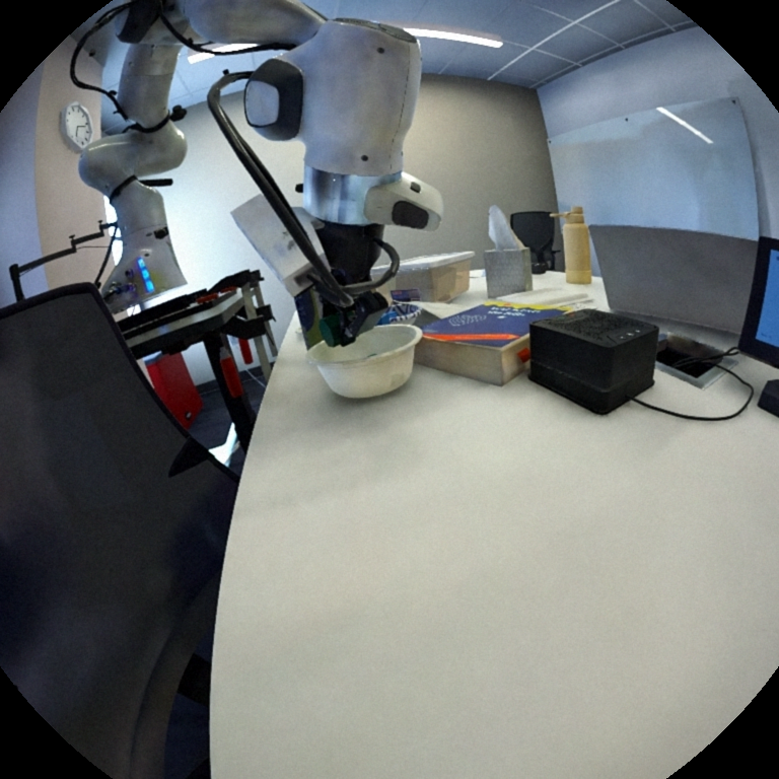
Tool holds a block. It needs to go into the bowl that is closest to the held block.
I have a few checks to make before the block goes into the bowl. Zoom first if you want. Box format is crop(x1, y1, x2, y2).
crop(190, 200, 470, 480)
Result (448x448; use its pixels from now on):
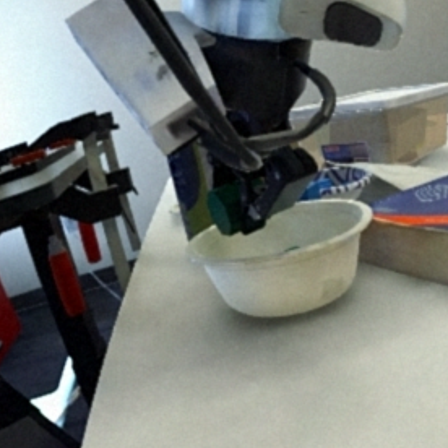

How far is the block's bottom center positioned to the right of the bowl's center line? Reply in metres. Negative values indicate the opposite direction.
-0.0243

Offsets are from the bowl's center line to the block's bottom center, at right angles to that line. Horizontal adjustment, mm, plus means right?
24.3 mm

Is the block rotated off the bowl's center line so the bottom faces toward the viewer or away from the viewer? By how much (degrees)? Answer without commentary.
2° toward

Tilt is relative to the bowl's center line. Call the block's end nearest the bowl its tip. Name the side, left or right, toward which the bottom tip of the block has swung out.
right

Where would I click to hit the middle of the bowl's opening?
[277, 226]

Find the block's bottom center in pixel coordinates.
[246, 226]

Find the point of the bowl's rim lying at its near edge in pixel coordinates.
[285, 252]

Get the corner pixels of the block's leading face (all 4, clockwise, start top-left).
[221, 235], [262, 216], [272, 217], [230, 236]

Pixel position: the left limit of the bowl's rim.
[193, 245]

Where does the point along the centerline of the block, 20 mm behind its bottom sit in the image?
[239, 203]

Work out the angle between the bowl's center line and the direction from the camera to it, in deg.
75

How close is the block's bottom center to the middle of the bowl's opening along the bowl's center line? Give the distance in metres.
0.0049 m

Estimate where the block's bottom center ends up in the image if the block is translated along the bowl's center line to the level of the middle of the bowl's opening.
[248, 232]

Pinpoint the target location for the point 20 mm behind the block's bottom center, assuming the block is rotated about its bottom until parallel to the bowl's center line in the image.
[241, 203]

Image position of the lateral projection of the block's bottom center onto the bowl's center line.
[276, 221]
